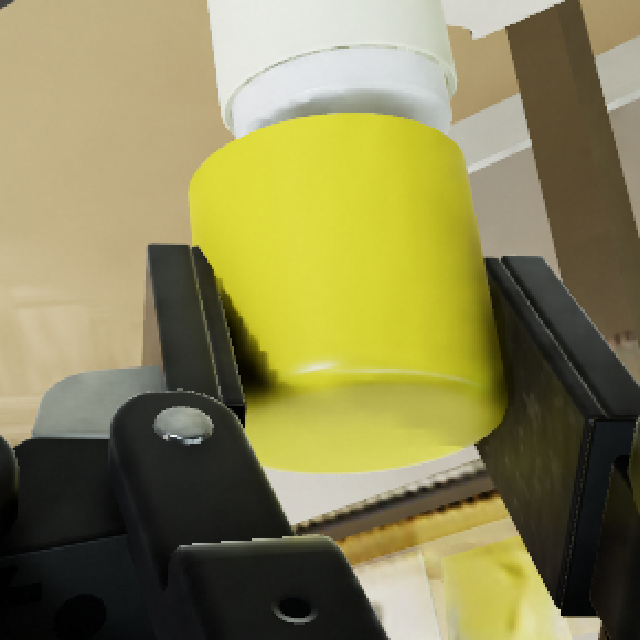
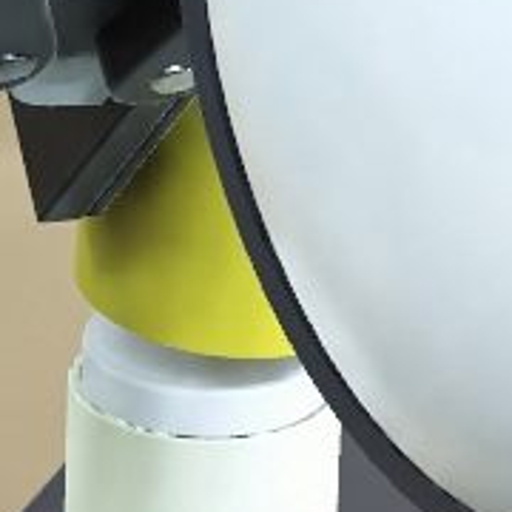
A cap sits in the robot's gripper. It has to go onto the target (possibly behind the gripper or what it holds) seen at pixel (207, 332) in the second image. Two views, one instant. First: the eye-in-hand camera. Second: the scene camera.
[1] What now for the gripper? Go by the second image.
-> Swing the cap's rear end 3.2 deg left and 2.8 deg to the far side, pivoting on its leading end. Shift the cap 2.1 mm left and 1.9 mm to the near side. Then slide it straight on.
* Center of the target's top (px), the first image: (344, 141)
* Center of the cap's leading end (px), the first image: (325, 184)
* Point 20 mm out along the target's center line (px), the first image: (370, 304)
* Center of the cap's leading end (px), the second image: (230, 280)
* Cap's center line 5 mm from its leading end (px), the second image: (234, 236)
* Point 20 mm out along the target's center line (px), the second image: (213, 150)
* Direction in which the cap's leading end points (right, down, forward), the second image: [-0.11, 0.88, 0.47]
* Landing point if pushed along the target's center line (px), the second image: (228, 324)
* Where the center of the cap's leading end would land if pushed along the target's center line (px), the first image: (319, 146)
